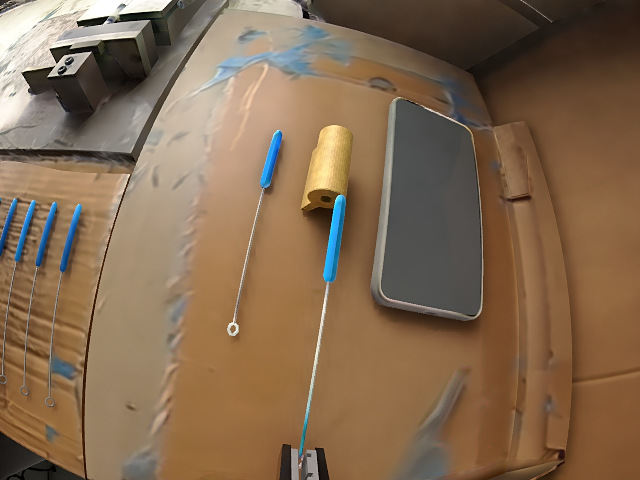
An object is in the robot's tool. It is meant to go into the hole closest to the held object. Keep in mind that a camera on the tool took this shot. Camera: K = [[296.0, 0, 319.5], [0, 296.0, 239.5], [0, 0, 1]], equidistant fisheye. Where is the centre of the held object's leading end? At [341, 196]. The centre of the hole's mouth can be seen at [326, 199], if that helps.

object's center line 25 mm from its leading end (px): [334, 240]
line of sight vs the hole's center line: 61°
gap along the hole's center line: 1 mm
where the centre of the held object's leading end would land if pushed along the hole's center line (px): [341, 193]
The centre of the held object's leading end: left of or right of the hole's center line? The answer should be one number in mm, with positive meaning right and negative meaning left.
8
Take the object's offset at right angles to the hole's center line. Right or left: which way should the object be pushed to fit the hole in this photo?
It should be pushed to the left.
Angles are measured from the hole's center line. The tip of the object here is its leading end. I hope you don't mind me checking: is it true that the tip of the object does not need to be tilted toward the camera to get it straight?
No
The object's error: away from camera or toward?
Toward the camera.
